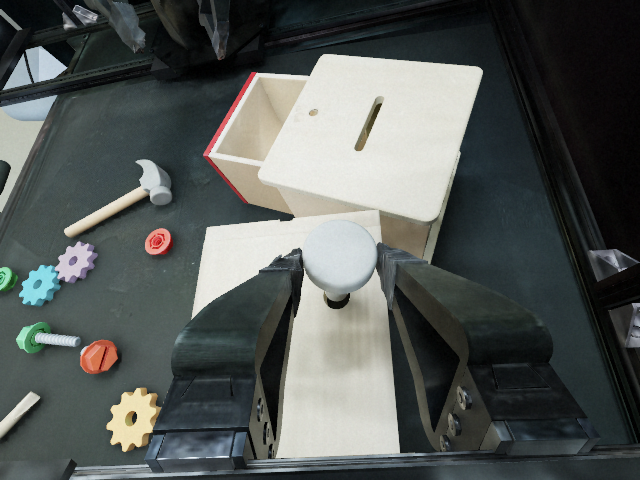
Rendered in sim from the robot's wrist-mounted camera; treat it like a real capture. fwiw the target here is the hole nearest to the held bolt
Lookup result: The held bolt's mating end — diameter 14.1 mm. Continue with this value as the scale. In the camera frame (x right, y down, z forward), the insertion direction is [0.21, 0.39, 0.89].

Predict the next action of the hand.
Swing the held bolt's top 11.4° left and 3.7° down in the image, pivoting on its leading end. Shift the held bolt 2.4 mm down in the image. Then guide it straight in.
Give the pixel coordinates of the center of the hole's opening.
[336, 295]
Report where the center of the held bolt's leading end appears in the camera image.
[336, 290]
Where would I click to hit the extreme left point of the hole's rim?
[323, 296]
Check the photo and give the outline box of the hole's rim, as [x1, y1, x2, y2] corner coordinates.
[323, 282, 350, 309]
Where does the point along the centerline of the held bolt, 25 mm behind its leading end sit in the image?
[337, 275]
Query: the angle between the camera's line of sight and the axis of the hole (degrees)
16.4
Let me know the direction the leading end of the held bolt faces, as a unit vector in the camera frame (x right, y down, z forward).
[0.02, 0.46, 0.89]
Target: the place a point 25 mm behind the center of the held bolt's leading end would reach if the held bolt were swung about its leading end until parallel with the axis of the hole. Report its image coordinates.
[328, 278]
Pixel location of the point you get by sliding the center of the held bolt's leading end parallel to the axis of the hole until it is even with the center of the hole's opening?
[337, 291]
